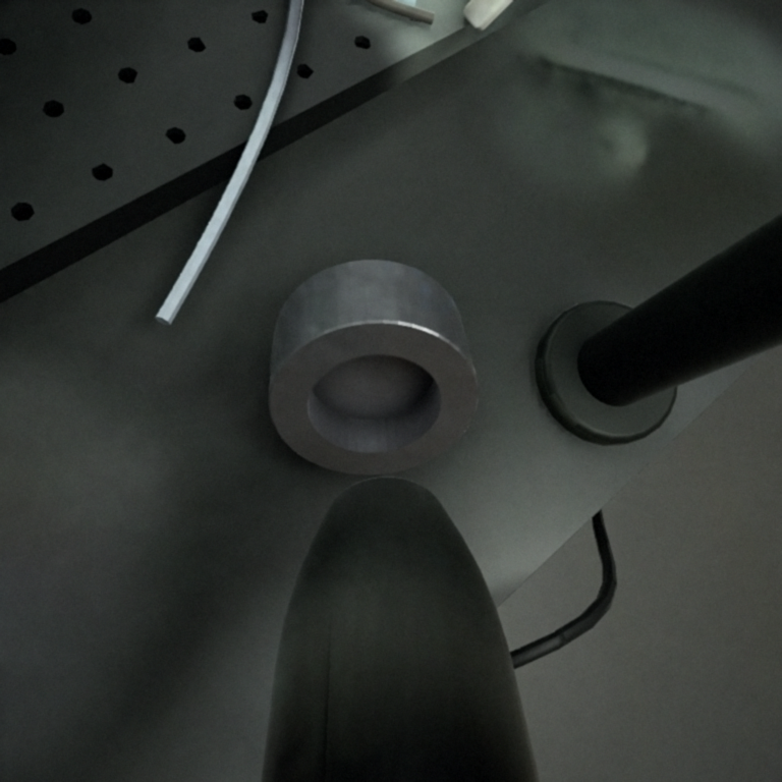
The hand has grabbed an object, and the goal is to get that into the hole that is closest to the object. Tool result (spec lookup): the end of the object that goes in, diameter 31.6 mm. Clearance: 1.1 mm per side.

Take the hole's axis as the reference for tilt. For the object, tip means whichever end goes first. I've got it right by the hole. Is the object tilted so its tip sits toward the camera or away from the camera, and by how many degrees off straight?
Tip away from the camera, 10°

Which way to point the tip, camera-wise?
Toward the camera.
